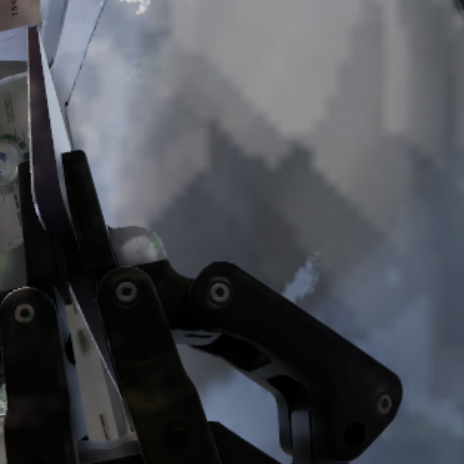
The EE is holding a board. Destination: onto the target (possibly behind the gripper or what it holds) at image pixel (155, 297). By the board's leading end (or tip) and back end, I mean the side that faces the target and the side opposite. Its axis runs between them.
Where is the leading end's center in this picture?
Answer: (98, 263)

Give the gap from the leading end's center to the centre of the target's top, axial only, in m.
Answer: 0.038 m

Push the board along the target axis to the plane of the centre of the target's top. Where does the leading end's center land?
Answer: (150, 250)

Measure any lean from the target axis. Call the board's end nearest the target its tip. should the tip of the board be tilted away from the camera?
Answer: yes

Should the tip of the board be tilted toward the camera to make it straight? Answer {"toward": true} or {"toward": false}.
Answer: {"toward": false}

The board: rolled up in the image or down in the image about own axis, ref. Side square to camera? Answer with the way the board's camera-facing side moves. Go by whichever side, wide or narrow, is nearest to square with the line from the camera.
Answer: Up

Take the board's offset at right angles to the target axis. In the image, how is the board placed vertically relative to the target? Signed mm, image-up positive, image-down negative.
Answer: +33 mm

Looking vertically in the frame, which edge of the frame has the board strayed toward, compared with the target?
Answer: The top edge

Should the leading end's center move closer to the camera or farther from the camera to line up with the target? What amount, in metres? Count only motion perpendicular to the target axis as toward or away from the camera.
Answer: Can't tell exactly from this view: probably between 0.004 m farther and 0.018 m farther. A closer look or another angle would help.
